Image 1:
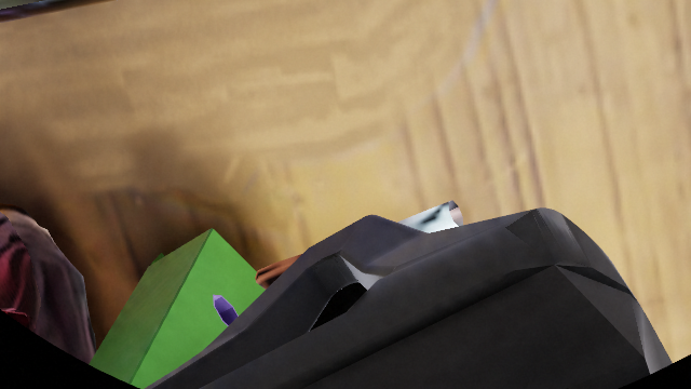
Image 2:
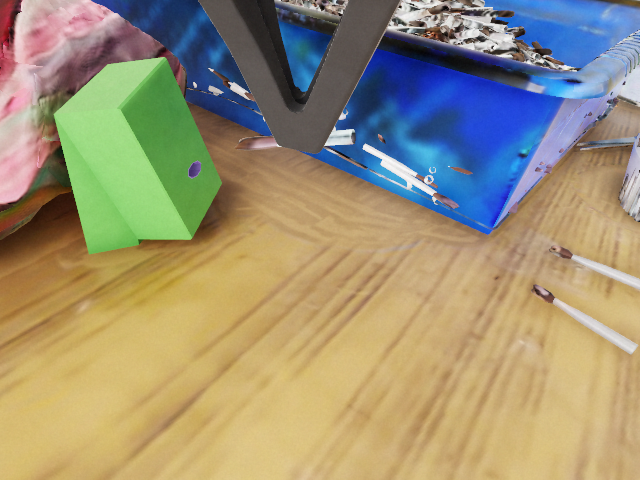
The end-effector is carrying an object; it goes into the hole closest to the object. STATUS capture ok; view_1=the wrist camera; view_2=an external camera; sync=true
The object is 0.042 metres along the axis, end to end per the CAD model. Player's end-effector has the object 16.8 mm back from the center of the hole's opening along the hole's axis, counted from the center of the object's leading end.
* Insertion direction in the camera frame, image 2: [-0.96, 0.00, 0.29]
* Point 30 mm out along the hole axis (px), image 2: [273, 165]
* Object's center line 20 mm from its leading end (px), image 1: [346, 256]
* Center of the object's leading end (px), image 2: [236, 144]
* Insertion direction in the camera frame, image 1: [-0.77, 0.43, 0.47]
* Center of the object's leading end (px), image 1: [261, 289]
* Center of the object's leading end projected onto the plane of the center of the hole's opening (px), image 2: [193, 146]

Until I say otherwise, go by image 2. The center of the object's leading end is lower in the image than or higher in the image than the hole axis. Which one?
Higher

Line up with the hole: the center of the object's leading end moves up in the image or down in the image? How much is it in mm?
7.9 mm down
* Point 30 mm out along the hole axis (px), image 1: [337, 257]
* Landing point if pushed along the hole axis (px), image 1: [201, 320]

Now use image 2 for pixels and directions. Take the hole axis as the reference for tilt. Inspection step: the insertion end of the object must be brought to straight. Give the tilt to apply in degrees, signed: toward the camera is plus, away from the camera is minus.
5°

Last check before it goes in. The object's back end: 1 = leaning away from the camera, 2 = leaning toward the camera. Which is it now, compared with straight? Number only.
2
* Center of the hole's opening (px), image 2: [194, 169]
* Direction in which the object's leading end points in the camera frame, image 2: [-0.93, -0.02, 0.37]
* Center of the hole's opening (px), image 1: [227, 313]

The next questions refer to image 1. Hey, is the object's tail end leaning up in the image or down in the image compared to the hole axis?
Down

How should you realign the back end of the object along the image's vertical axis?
Tilt it up

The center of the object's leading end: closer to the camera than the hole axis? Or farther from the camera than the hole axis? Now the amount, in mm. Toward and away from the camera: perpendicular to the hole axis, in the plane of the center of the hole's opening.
7.8 mm closer

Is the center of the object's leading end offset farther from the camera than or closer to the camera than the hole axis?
Closer
